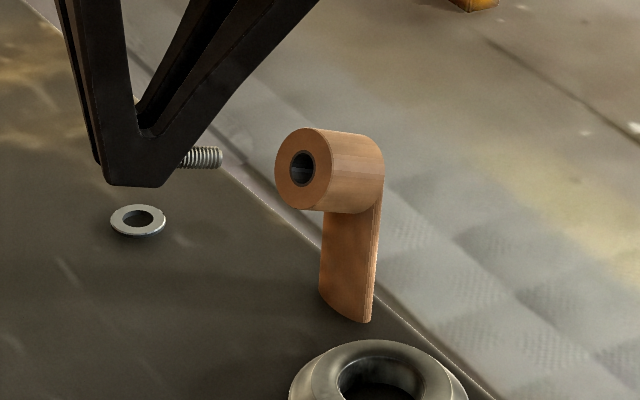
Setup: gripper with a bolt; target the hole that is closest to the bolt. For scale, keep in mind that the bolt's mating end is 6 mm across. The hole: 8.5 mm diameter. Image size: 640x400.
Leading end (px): (219, 157)
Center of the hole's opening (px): (302, 168)
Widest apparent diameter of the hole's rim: 31 px
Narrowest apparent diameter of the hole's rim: 22 px
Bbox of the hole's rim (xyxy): [291, 152, 313, 184]
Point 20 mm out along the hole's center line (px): (249, 163)
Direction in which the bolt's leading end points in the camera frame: [0.91, 0.01, 0.42]
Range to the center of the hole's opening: 36.6 cm
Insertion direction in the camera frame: [0.70, 0.06, 0.72]
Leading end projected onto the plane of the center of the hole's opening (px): (311, 167)

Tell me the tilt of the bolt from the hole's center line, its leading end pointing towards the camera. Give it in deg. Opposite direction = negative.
21

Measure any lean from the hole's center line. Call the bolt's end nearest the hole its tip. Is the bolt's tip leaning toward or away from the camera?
It's leaning toward the camera.

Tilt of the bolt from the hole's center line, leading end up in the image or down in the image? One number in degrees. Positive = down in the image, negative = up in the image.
-4

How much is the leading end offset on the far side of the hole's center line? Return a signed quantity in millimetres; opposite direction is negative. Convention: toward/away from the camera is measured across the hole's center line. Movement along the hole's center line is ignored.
-3.4
